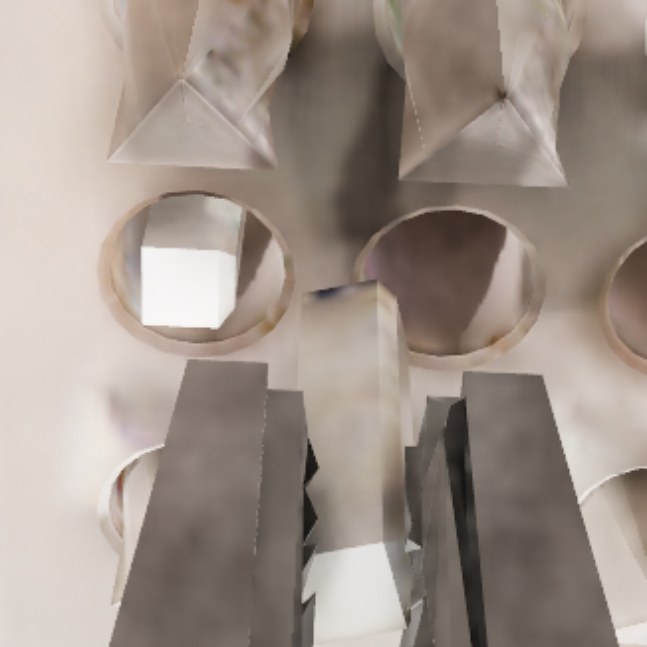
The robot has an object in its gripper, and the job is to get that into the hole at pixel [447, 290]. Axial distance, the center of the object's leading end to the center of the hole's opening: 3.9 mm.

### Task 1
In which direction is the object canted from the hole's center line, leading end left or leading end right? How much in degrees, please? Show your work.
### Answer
Leading end at (356, 323)
20 mm back along its center line: (357, 513)
If it were straight, that would be at (354, 520)
The difference has a component of 3.5 px right
At about 17.88 px/mm, that's 3.5 / 17.88 = 0.2 mm
Its tail end leans asin(0.2 / 20) = 1° that way, so its leading end points left
Final answer: 1° left
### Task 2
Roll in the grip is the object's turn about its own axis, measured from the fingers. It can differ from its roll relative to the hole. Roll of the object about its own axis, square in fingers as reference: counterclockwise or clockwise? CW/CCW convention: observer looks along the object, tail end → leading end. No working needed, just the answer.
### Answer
Counterclockwise
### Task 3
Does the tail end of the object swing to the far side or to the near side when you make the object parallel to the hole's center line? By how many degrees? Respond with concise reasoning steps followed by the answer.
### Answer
If it were straight, the object would be seen about 33° from end-on
It's seen about 32° from end-on
Its tail end leans 33 - 32 = 1° to the near side, so its leading end points to the far side
Final answer: 1° to the far side
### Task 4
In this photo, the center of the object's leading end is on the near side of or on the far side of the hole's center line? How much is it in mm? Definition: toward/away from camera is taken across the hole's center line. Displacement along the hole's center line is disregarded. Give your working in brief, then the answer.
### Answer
Leading end at (356, 323), hole at (447, 290)
Gap along the axis ≈ 3.9 mm
Pushed straight in, it lands at (357, 291)
Its miss has a component of 2.1 px to the near side
Scale that way ≈ 12.55 px/mm
Offset = 2.1 / 12.55 = 0.2 mm
Final answer: 0.2 mm to the near side
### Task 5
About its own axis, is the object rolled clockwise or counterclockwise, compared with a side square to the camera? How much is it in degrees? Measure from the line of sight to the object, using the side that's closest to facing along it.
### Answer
12° counterclockwise
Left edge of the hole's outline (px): (358, 293)
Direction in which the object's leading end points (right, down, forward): [-0.02, -0.49, 0.87]
